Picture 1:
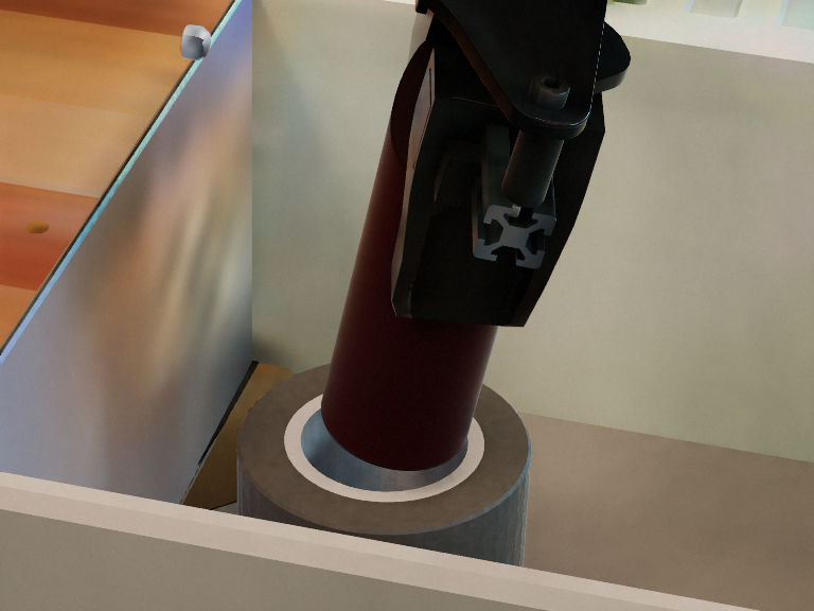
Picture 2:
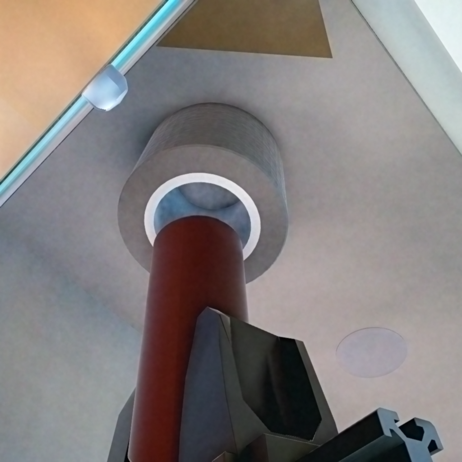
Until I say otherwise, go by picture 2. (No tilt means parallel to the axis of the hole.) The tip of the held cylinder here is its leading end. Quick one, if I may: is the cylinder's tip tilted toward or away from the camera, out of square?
Toward
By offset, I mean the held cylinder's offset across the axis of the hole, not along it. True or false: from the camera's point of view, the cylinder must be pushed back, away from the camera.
False
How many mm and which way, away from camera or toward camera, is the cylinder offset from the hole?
4 mm away from the camera.
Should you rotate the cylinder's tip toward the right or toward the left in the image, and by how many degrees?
Toward the right, 7°
